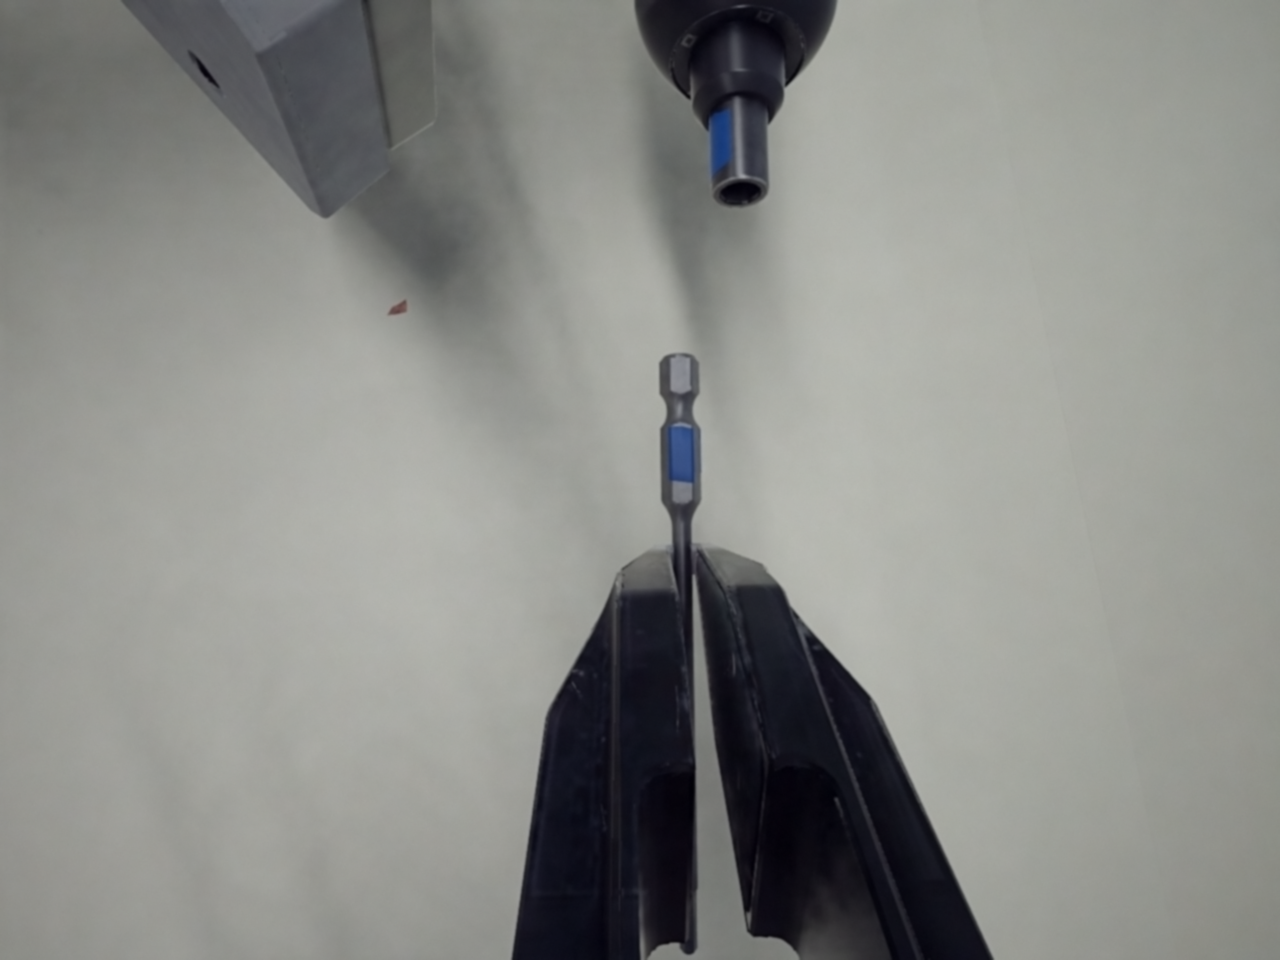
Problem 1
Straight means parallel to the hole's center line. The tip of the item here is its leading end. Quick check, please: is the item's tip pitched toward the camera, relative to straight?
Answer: Yes

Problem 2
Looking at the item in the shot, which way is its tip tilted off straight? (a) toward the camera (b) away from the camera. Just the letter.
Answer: a

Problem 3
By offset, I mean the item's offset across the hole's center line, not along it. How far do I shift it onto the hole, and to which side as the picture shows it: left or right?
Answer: 11.3 mm to the right

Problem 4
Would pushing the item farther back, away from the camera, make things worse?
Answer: Yes

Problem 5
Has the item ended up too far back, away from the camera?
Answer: Yes
